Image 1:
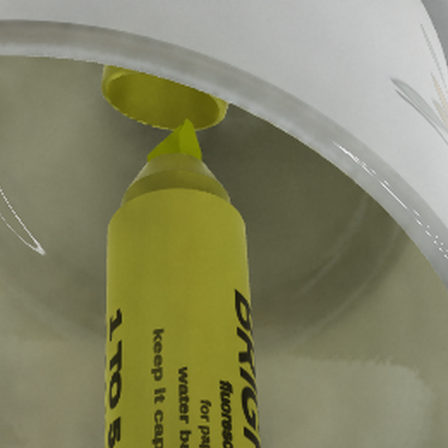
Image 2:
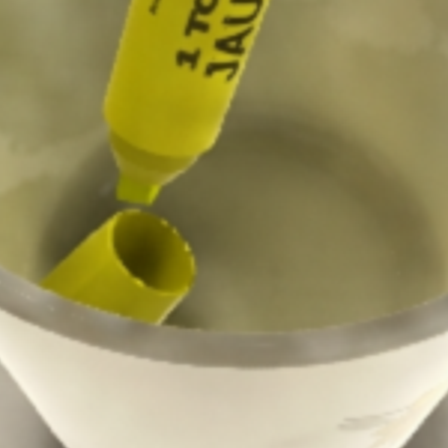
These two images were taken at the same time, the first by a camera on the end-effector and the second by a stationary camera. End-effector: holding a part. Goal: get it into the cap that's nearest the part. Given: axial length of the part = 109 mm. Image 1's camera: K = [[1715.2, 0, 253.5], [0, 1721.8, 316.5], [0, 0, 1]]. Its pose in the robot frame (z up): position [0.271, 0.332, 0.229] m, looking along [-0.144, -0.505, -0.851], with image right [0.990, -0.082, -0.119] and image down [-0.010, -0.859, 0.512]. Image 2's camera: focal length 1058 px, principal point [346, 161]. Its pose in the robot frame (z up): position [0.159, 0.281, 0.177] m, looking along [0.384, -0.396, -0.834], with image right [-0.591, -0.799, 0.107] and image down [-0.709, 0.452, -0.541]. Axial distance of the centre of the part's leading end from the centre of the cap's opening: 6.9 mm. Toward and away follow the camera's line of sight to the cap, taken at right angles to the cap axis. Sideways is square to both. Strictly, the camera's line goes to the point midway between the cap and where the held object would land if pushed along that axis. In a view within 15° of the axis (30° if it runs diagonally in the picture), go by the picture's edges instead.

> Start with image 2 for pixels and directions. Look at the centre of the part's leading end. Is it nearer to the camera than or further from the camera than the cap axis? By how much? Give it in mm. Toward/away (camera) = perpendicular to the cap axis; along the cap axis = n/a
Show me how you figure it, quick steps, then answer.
Image 2: leading end at [129, 203], cap at [153, 251]
Image 1: leading end at [177, 127], cap at [163, 102]
Let g be the gap along the axis, d the offset away from image 2's camera, and s the offset to the right in image 2
s ≈ -7.4 mm
In image 2 it looks 2.5 mm out along the axis: 0.78 g + 0.62 d + 0.02 s = 2.5
In image 1 it looks 2.3 mm across the axis (right is positive): 0.69 d - 0.72 s = 2.3
Solving: g = 6.9 mm, d = -4.4 mm
So: Nearer, 4.4 mm
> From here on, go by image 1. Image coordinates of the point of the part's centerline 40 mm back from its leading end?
[185, 407]
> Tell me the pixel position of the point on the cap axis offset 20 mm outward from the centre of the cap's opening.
[130, 246]
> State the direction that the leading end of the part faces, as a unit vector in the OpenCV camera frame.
[-0.05, -0.81, 0.58]
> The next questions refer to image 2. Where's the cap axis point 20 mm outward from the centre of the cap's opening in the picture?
[232, 174]
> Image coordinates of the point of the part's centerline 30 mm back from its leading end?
[184, 33]
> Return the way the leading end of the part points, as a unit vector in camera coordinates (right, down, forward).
[-0.35, 0.76, 0.55]
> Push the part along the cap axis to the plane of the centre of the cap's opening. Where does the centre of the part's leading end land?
[104, 230]
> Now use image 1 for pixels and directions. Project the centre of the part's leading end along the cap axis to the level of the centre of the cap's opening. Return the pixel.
[188, 77]
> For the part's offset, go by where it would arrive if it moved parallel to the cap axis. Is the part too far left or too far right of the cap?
right
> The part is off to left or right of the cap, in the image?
Right
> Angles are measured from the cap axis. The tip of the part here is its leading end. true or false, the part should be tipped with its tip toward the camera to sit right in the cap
true
